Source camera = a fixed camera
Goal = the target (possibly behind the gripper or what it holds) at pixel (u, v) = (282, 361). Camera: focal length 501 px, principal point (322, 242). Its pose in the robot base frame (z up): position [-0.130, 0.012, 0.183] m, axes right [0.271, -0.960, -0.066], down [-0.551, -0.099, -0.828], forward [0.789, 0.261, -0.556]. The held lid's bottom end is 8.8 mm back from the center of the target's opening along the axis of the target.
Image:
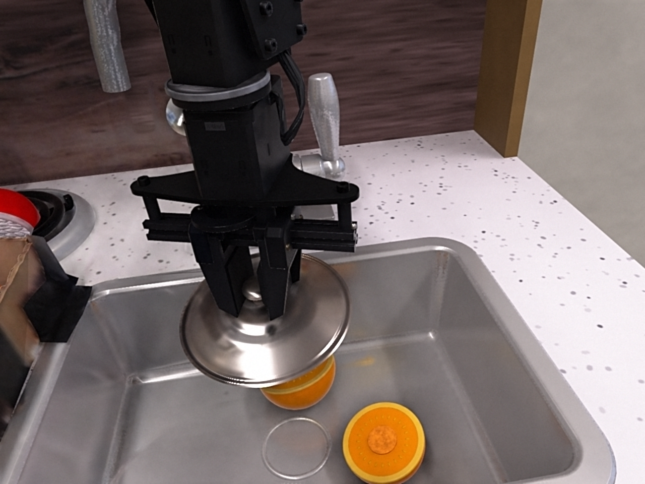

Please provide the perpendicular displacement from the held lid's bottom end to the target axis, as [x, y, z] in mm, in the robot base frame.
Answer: [-21.3, -15.4, 0.0]
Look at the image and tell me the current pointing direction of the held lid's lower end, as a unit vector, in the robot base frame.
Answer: [0.15, 0.01, -0.99]
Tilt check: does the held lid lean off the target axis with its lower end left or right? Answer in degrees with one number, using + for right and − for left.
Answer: 4
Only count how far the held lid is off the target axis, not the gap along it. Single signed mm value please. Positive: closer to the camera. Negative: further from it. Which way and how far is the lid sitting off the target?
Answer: -26
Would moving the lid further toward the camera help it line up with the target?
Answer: Yes
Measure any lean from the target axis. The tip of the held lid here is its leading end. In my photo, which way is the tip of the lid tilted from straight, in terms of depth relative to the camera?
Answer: Away from the camera
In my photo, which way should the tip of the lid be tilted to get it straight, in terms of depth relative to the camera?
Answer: Toward the camera
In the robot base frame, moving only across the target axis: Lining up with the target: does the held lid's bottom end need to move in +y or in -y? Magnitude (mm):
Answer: 15 mm -y
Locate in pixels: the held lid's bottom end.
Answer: (266, 313)
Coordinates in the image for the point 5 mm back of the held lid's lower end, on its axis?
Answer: (264, 307)
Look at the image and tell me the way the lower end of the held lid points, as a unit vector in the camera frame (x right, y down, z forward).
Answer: [0.10, 0.73, 0.67]
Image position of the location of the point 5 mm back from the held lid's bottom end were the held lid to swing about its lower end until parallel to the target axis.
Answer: (265, 306)
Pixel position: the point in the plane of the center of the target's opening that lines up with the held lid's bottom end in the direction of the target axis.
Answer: (268, 326)
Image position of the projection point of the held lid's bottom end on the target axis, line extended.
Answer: (280, 348)
